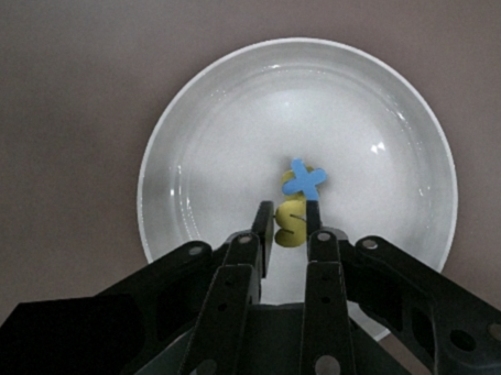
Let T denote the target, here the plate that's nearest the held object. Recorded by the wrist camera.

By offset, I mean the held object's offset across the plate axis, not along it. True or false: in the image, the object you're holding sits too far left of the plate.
True

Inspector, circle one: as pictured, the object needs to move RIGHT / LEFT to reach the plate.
Right

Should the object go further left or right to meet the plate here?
right

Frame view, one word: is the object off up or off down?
down

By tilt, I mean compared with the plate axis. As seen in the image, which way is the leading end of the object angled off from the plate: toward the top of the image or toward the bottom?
bottom

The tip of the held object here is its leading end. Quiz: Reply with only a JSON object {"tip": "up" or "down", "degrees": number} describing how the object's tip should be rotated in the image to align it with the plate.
{"tip": "up", "degrees": 11}

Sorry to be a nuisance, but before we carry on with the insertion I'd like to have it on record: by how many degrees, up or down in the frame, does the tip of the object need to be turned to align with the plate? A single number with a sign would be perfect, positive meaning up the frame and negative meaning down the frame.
+11°
